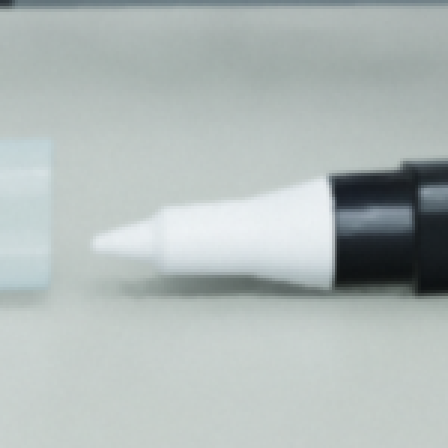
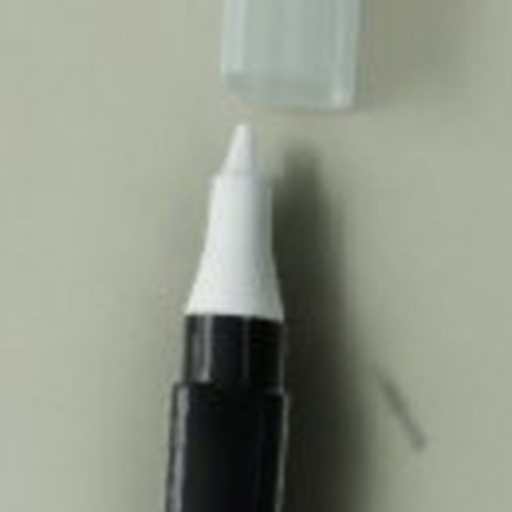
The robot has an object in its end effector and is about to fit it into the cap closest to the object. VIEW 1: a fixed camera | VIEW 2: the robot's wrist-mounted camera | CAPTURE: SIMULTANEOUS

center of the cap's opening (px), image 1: [51, 212]
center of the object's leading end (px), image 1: [88, 245]
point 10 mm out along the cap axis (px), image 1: [188, 209]
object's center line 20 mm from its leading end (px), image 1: [362, 230]
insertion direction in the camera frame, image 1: [-0.98, -0.02, -0.21]
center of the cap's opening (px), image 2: [287, 91]
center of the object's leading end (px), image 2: [245, 123]
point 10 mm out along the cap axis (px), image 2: [280, 203]
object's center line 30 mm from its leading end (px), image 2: [225, 465]
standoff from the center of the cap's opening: 3 mm
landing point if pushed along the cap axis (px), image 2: [247, 93]
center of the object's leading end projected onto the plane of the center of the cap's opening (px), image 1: [50, 246]
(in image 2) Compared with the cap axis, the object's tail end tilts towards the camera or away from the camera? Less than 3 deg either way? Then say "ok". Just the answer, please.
ok
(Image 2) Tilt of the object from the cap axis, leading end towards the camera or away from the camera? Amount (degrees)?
away, 1 deg
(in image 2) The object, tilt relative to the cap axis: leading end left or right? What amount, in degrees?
left, 1 deg
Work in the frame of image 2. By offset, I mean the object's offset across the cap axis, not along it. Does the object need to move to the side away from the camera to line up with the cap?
No
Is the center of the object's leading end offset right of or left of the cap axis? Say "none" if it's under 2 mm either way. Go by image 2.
left
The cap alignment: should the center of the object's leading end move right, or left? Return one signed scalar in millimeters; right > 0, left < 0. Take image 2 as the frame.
3
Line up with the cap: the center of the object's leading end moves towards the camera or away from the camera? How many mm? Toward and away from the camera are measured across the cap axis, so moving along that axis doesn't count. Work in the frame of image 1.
away, 3 mm
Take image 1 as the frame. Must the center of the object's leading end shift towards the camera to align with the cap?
no
